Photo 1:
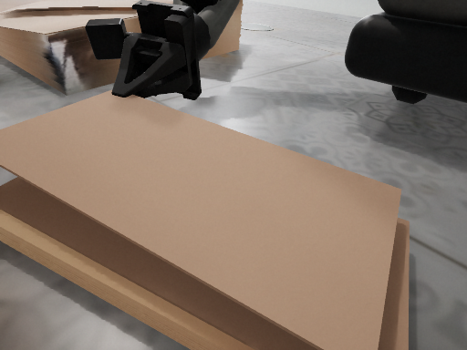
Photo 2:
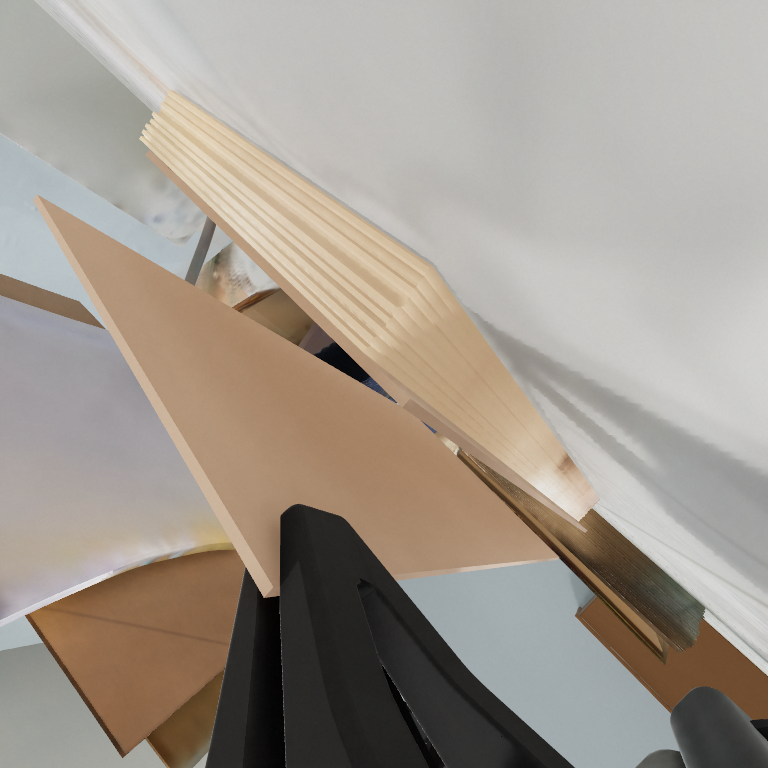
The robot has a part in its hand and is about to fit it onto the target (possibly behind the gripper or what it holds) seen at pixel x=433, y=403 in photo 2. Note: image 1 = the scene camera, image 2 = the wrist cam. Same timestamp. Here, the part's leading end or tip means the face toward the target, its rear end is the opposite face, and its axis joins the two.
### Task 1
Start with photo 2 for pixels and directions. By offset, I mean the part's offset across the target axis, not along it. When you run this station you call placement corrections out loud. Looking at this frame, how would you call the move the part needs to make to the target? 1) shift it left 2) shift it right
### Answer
2
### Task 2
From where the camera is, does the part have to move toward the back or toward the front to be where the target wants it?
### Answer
back
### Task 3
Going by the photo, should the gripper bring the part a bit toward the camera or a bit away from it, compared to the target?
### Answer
A bit away from the camera, 17.3 mm.
